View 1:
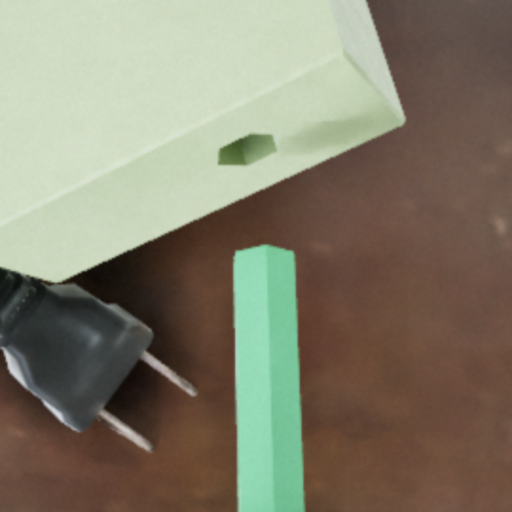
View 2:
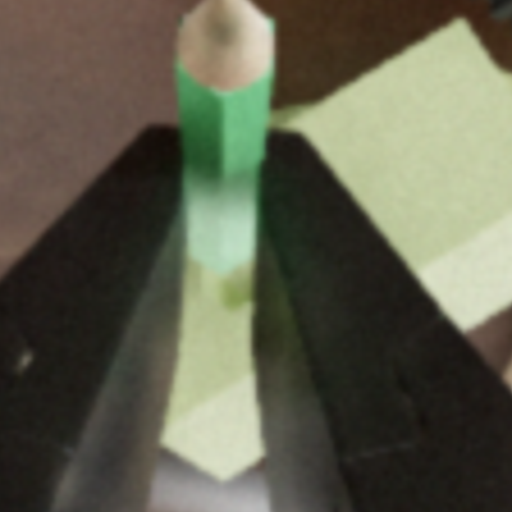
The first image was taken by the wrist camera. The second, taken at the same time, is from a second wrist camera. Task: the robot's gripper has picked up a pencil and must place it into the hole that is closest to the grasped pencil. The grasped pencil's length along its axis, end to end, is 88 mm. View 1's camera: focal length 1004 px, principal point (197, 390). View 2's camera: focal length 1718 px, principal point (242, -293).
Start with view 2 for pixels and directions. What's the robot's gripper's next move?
Swing the pencil's tail end 14° to the left and 5° toward the top of the picture, pivoting on its leading end. Move the pencil 1.9 mm to the left. Then push it straight in.
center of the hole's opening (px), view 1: (248, 150)
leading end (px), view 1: (263, 257)
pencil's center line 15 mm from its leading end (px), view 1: (267, 378)
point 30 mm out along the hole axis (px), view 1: (317, 383)
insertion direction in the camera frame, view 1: [-0.25, -0.94, 0.21]
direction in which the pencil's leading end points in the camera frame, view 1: [-0.01, -0.96, 0.30]
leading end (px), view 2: (221, 239)
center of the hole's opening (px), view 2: (234, 273)
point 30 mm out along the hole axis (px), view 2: (165, 201)
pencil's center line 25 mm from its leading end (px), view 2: (222, 192)
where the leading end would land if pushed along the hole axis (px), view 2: (249, 270)
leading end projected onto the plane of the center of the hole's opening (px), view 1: (233, 154)
